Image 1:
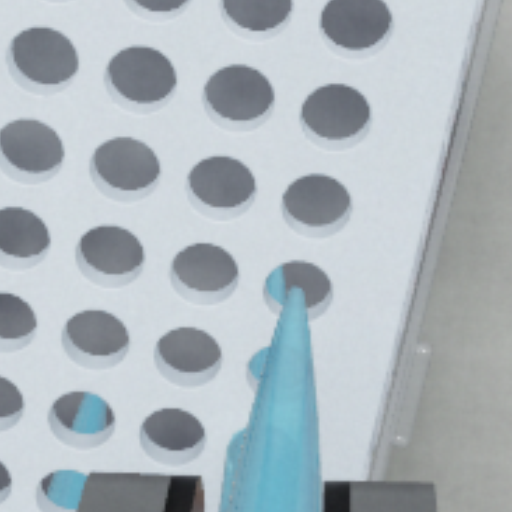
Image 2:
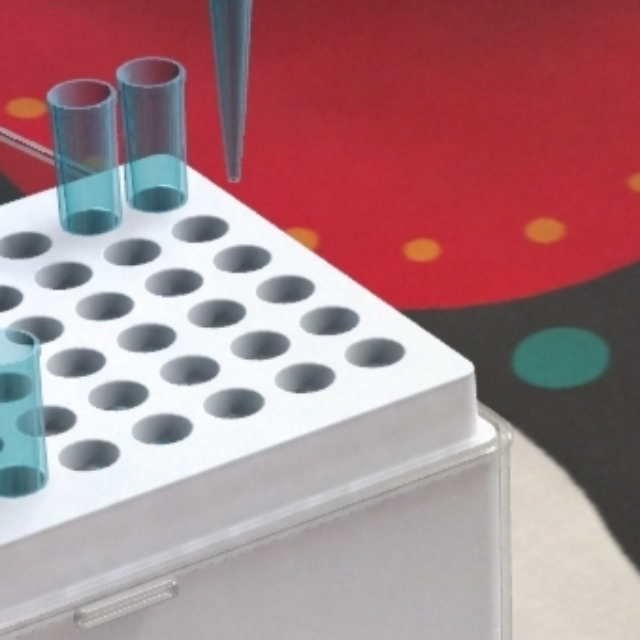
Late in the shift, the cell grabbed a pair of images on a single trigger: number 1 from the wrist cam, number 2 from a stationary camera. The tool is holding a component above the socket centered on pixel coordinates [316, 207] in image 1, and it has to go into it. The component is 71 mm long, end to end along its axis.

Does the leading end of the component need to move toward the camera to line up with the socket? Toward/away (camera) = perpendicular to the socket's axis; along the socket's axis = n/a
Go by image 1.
No
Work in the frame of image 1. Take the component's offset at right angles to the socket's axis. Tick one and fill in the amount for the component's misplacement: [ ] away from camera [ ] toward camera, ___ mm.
Toward camera, 3.7 mm
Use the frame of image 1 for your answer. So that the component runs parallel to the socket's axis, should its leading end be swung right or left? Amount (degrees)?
1° left
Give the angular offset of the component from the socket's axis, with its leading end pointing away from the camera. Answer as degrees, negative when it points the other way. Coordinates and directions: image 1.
3
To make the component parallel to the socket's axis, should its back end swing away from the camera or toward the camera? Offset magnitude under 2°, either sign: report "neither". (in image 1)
Away
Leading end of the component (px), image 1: (296, 294)
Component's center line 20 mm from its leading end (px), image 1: (287, 384)
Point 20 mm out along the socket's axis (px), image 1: (313, 287)
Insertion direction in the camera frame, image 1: [0.04, -0.38, 0.92]
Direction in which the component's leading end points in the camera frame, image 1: [0.05, -0.32, 0.95]
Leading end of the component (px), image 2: (233, 179)
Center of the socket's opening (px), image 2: (233, 403)
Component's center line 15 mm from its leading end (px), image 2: (231, 67)
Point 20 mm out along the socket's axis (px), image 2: (224, 262)
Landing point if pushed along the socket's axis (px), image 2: (247, 388)
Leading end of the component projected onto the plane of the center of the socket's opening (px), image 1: (303, 175)
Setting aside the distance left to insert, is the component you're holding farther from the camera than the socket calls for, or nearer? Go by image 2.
Farther
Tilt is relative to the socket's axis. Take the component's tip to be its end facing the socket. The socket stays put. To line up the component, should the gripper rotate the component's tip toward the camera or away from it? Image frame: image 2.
Rotate the tip 3° away from the camera.
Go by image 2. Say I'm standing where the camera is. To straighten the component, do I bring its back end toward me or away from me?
Toward
